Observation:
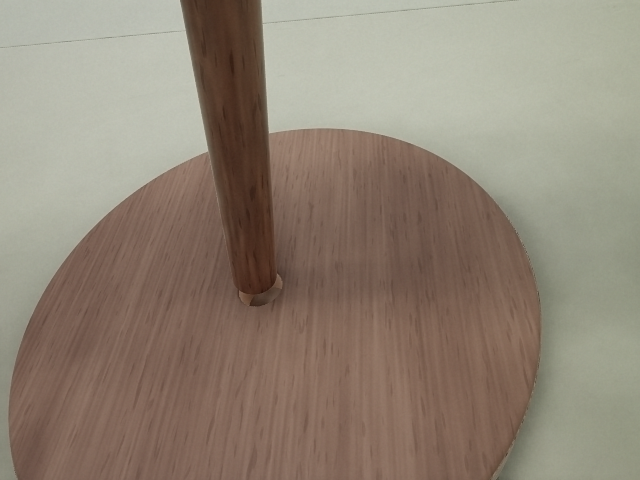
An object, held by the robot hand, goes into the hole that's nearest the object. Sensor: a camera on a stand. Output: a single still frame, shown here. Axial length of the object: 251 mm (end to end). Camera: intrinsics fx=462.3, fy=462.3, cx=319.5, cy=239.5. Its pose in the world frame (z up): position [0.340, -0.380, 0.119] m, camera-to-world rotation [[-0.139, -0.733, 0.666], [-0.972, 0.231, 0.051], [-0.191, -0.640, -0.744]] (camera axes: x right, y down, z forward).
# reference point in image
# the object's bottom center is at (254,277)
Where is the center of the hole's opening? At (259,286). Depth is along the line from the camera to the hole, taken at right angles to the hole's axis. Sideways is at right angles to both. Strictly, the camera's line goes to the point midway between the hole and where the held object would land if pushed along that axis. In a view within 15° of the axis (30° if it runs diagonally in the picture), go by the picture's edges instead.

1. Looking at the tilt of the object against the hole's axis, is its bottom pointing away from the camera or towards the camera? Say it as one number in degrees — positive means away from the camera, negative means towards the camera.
7

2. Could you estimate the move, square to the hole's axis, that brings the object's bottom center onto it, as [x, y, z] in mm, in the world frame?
[0.7, 0.1, 0.0]

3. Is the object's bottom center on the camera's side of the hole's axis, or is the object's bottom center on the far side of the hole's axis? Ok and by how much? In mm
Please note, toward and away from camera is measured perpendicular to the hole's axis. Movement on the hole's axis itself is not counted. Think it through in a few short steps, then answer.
Bottom at (254,277), hole at (259,286)
Gap along the axis ≈ 5.2 mm
Pushed straight in, it lands at (260,288)
Its miss has a component of 2.0 px towards the camera
Scale that way ≈ 2.76 px/mm
Offset = 2.0 / 2.76 = 0.7 mm
Final answer: 0.7 mm to the camera's side

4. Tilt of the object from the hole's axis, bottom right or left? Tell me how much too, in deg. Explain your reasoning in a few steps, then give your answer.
Bottom at (254,277)
50 mm back along its center line: (235,125)
If it were straight, that would be at (177,126)
The difference has a component of 51.4 px right
At about 5.29 px/mm, that's 51.4 / 5.29 = 9.7 mm
Its back end leans asin(9.7 / 50) = 11° that way, so its bottom points left
Final answer: 11 deg left

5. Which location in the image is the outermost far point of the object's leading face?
(247,261)

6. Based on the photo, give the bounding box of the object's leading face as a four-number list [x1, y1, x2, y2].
[232, 259, 276, 295]

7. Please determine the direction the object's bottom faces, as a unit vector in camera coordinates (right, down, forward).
[-0.04, 0.64, 0.77]

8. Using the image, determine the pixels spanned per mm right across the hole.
3.6

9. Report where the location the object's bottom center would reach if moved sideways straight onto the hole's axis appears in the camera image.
(254,275)
